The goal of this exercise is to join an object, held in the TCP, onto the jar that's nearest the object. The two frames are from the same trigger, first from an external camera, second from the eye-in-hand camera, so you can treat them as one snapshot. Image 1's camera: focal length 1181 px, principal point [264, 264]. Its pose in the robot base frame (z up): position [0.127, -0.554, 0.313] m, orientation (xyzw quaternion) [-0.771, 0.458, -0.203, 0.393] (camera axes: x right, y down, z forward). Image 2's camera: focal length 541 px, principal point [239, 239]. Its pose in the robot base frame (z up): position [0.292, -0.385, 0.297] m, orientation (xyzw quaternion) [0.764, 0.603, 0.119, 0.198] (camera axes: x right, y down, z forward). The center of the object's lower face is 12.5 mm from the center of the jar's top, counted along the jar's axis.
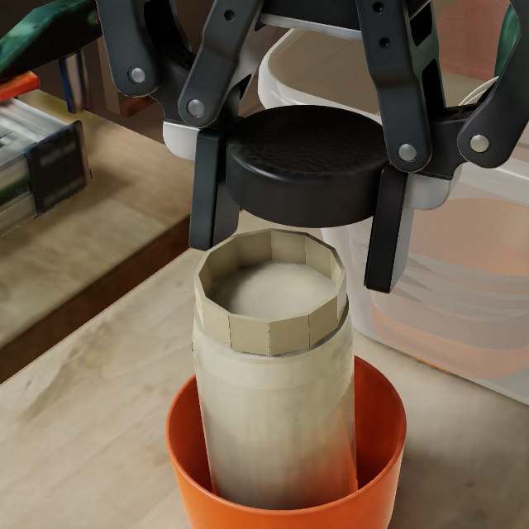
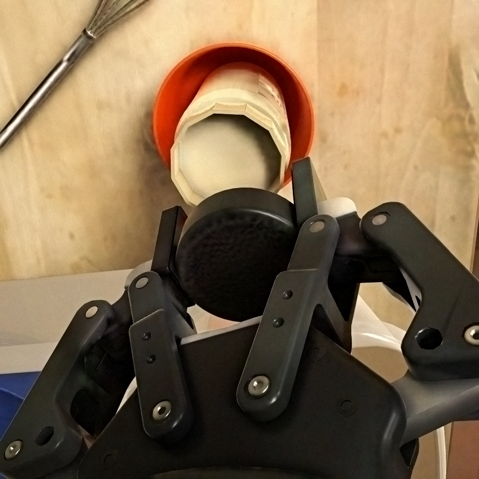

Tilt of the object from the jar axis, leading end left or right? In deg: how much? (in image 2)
1° left

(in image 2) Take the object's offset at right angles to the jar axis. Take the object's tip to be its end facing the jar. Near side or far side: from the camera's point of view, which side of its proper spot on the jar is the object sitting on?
Far side

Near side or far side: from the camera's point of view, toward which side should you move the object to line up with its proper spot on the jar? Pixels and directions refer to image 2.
Near side

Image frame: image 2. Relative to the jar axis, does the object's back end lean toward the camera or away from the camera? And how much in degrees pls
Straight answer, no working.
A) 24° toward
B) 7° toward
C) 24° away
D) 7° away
D
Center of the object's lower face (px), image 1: [309, 186]
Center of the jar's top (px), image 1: [269, 272]
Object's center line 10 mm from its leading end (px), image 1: [311, 156]
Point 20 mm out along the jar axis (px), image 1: [266, 214]
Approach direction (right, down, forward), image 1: [0.05, 0.79, 0.61]
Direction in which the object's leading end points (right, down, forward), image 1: [-0.04, 0.85, 0.53]
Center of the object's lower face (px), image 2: [247, 245]
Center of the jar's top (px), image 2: [227, 167]
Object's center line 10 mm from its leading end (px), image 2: [245, 262]
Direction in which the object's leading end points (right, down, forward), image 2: [0.06, -0.56, 0.83]
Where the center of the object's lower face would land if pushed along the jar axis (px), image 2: [248, 231]
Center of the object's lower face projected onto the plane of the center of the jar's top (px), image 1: [310, 221]

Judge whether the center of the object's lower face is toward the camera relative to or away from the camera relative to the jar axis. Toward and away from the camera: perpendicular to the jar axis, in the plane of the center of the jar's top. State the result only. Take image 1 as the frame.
Away
